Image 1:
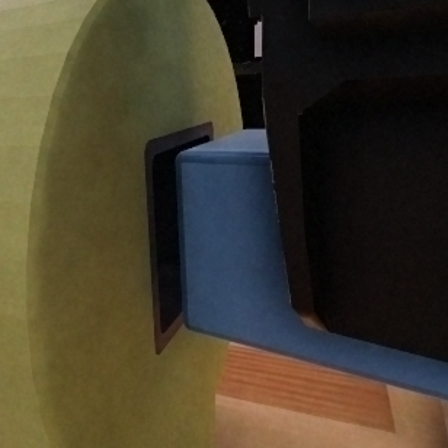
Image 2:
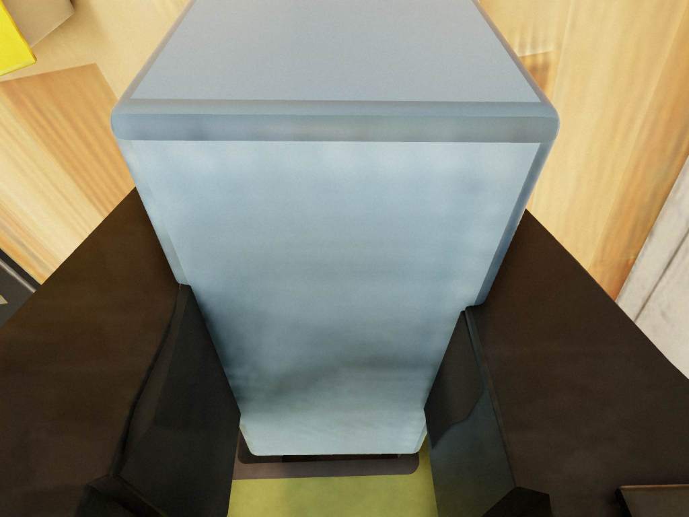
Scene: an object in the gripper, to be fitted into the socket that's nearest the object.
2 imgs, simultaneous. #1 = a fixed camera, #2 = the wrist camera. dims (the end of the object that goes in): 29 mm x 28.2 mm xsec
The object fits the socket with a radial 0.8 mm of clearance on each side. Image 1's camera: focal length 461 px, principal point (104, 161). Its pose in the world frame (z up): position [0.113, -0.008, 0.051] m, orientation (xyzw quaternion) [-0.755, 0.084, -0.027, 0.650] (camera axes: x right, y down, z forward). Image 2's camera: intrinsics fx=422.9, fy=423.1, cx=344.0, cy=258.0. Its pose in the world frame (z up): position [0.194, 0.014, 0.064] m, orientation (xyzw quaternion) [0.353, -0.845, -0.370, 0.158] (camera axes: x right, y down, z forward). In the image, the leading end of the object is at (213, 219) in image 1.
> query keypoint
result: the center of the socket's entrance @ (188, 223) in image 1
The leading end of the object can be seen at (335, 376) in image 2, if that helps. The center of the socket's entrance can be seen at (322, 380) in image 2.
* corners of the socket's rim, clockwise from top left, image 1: (151, 155), (209, 133), (214, 271), (161, 337)
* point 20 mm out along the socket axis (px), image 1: (302, 233)
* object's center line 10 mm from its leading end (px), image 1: (271, 226)
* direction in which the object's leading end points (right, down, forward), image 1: [-0.80, -0.04, 0.60]
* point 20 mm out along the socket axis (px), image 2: (306, 324)
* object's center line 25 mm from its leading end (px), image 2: (336, 293)
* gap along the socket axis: 5.9 mm
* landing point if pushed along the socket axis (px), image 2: (338, 390)
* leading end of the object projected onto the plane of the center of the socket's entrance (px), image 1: (181, 216)

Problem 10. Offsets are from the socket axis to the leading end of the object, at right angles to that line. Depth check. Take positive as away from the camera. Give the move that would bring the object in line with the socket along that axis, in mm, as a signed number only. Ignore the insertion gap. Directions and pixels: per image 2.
+3.0

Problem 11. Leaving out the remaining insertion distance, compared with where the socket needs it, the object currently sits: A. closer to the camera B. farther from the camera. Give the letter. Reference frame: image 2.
A

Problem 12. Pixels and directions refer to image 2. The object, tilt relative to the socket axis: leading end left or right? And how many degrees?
6° left

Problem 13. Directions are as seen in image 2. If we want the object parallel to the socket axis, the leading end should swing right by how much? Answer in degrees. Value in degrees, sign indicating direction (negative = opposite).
6

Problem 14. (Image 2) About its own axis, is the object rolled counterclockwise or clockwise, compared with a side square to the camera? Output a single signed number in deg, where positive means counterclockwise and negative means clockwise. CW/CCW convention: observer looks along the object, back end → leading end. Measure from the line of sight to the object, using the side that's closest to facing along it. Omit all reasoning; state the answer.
1

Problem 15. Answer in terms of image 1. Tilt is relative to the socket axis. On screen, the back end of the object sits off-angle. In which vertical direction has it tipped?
Down

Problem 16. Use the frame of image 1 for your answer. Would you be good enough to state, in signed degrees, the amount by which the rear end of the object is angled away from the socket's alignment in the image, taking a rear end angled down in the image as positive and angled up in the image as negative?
+2°
